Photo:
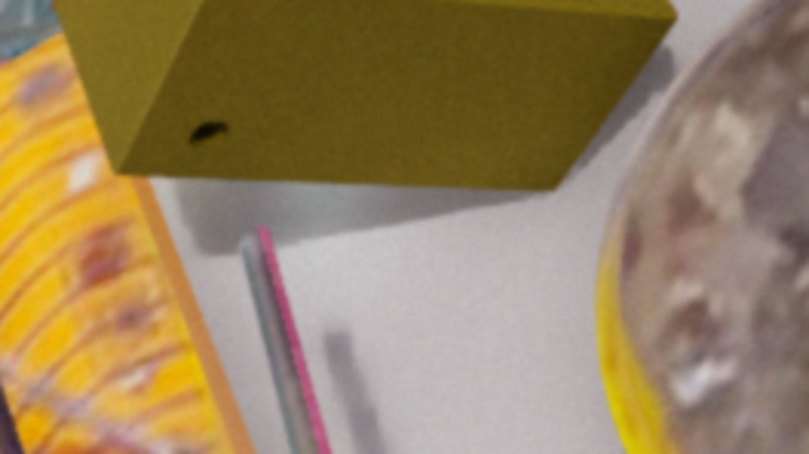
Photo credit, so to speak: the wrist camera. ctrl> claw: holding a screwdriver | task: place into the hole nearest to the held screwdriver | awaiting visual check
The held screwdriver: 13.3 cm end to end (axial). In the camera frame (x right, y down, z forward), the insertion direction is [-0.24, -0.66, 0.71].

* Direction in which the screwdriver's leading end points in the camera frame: [-0.09, -0.47, 0.88]
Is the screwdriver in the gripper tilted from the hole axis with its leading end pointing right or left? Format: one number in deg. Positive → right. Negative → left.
+3
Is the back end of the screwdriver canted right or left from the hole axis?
Left
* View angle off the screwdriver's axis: 39°
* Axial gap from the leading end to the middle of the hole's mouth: 22.6 mm
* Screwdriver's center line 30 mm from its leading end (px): (310, 424)
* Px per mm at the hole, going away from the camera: 4.9
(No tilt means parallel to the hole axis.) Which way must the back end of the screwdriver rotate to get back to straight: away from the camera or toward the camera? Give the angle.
Away from the camera, 16°
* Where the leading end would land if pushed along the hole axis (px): (195, 96)
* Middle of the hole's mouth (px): (209, 134)
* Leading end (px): (253, 239)
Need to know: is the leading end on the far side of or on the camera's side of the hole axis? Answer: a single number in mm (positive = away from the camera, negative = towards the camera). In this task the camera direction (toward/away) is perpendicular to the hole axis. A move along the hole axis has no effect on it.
-8.1
